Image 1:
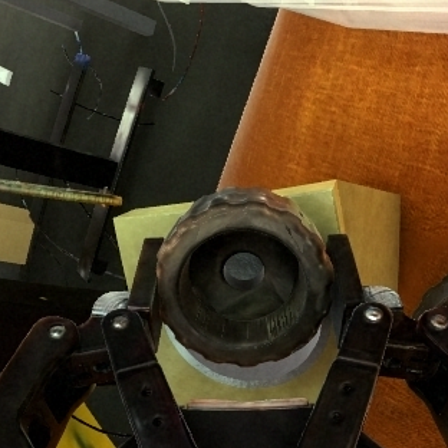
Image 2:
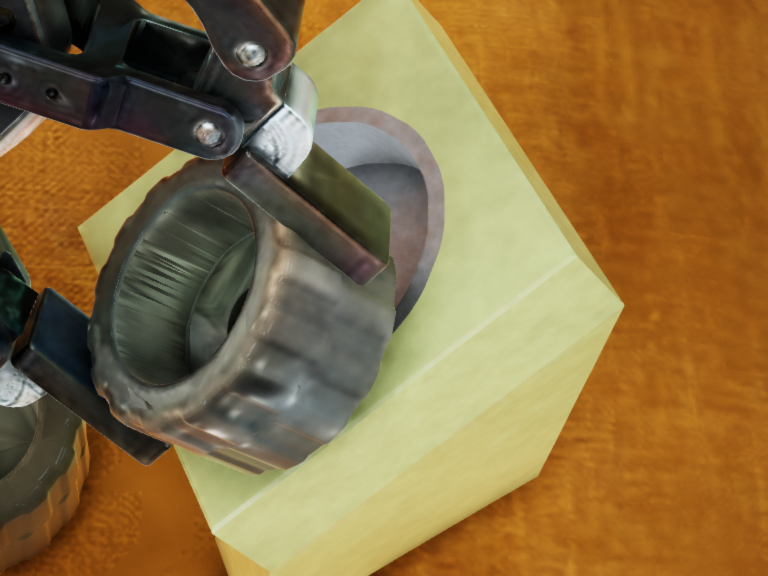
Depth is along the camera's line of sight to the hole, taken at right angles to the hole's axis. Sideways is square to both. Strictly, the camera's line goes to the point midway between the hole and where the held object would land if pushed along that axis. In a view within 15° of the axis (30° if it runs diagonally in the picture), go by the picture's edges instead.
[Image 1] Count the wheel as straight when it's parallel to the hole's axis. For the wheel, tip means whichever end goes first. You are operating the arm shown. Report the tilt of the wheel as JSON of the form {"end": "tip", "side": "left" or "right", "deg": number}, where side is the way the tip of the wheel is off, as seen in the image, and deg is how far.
{"end": "tip", "side": "left", "deg": 11}

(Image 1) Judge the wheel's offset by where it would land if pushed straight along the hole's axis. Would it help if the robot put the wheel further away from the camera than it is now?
Yes
